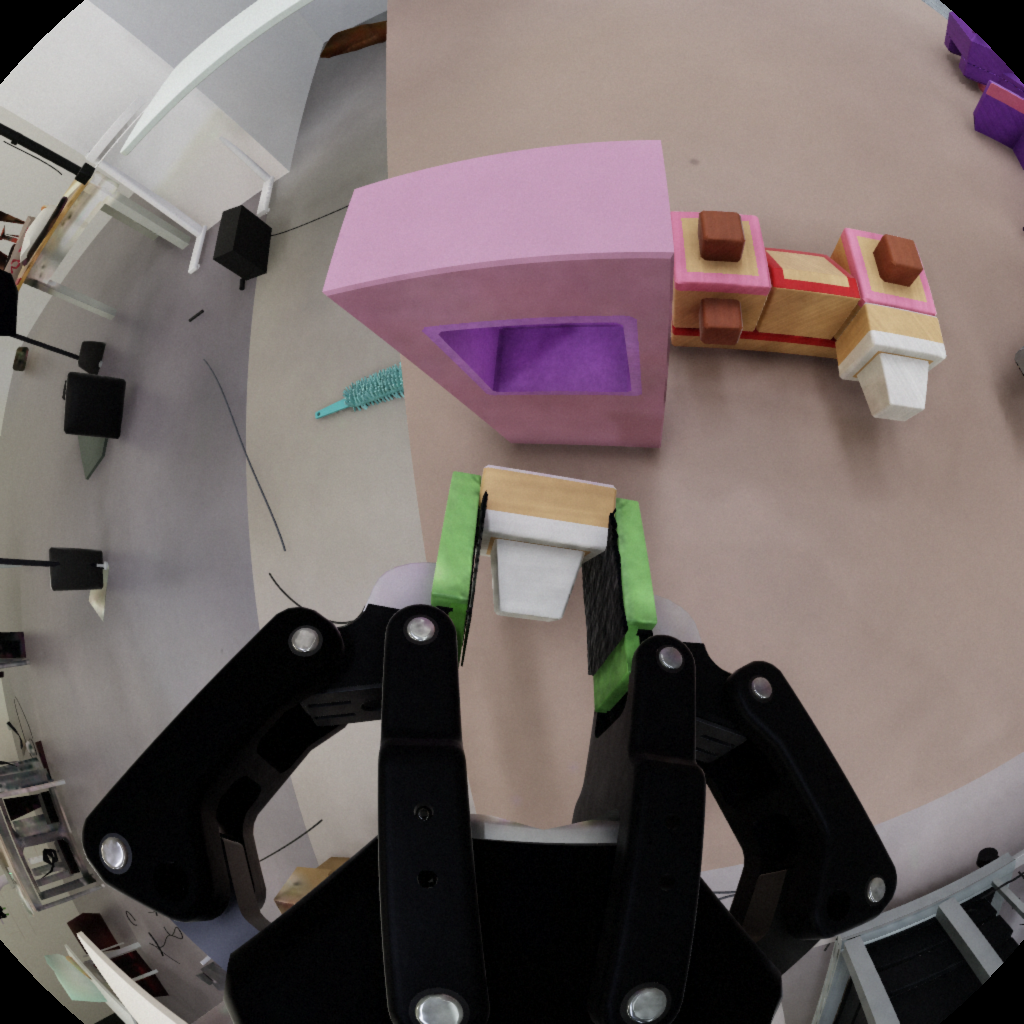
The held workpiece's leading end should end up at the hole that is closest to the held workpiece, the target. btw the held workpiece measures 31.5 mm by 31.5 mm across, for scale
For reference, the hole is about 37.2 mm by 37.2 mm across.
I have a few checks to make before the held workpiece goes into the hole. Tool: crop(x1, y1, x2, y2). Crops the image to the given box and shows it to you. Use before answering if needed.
crop(310, 220, 770, 680)
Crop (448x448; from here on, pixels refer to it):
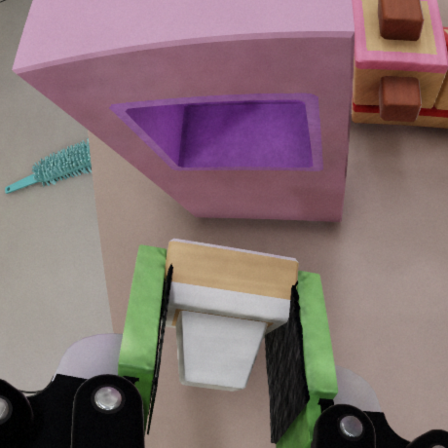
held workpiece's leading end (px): (225, 266)

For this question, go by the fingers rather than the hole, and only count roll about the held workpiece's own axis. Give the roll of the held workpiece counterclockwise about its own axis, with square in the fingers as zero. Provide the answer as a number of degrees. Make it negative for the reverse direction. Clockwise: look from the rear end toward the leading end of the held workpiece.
1

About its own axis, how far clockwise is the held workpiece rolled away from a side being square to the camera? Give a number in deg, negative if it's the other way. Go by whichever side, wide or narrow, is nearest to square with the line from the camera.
7
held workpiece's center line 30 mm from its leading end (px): (211, 379)
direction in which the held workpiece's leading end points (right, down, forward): [0.13, -0.95, 0.27]

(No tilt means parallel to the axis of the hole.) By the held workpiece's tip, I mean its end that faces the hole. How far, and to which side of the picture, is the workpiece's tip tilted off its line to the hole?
2° to the right

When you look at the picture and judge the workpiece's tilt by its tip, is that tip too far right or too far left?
The tip is too far right.

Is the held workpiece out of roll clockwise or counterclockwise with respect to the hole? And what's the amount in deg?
clockwise, 21°

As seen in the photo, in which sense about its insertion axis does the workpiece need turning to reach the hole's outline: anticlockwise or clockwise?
anticlockwise
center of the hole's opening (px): (229, 139)
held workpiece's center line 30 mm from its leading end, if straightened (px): (216, 379)

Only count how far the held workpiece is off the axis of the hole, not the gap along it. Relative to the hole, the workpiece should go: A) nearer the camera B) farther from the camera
A

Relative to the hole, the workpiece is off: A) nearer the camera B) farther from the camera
B

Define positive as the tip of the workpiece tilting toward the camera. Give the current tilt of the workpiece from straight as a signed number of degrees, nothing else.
-11

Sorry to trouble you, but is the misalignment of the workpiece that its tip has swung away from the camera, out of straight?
Yes
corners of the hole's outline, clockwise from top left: (122, 109), (304, 99), (313, 167), (179, 167)
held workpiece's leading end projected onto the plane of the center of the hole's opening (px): (232, 170)
